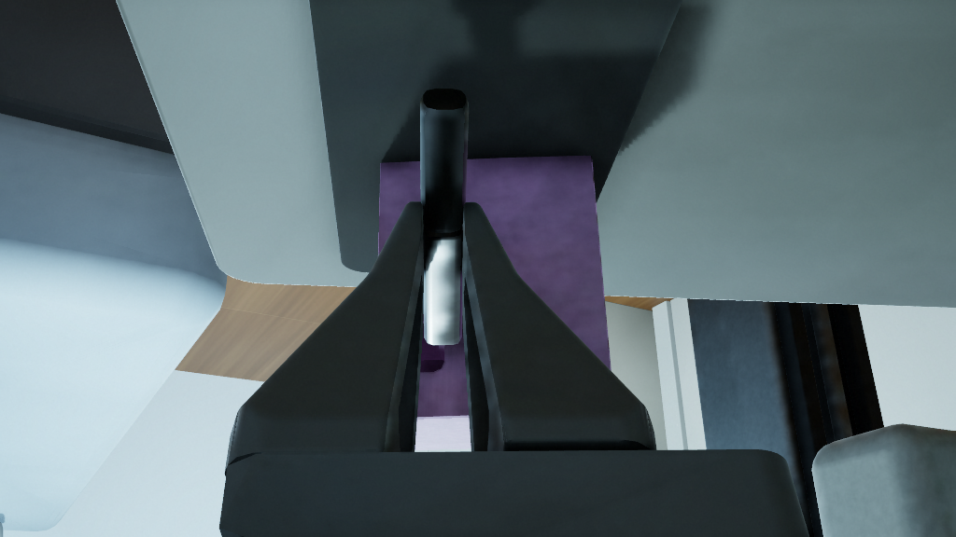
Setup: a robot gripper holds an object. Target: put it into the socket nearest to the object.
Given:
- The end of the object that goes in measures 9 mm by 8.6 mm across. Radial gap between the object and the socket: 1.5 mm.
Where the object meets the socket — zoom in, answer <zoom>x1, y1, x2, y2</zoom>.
<zoom>360, 190, 550, 380</zoom>
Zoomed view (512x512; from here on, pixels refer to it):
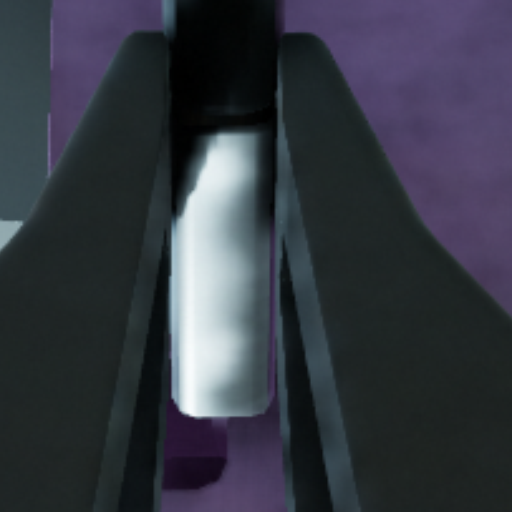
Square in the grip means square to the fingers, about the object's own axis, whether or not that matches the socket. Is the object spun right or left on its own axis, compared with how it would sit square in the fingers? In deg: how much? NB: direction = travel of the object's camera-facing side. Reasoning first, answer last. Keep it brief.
Across its leading end, its midline runs from (172, 385) to (272, 383)
Square in the fingers, that would run from (172, 384) to (272, 384)
So it's rolled about 1° right
Final answer: right, 1 degree
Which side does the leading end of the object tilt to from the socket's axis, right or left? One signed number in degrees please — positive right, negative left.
-10
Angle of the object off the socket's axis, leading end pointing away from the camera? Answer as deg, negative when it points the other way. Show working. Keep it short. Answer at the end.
If it were straight, the object would be seen about 21° from end-on
It's seen about 45° from end-on
Its rear end leans 45 - 21 = 24° away from the camera, so its leading end points towards the camera
Final answer: -24
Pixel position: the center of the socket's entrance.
(161, 425)
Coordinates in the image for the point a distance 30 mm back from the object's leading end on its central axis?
(224, 106)
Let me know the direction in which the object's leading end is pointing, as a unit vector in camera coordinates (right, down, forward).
[-0.03, 0.76, 0.65]
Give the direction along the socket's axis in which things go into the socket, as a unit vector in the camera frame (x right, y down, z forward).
[0.04, 0.42, 0.91]
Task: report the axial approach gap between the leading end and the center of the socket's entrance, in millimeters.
8.4 mm
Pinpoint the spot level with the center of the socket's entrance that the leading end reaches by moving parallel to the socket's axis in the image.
(229, 417)
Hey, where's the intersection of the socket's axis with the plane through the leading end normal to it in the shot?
(151, 392)
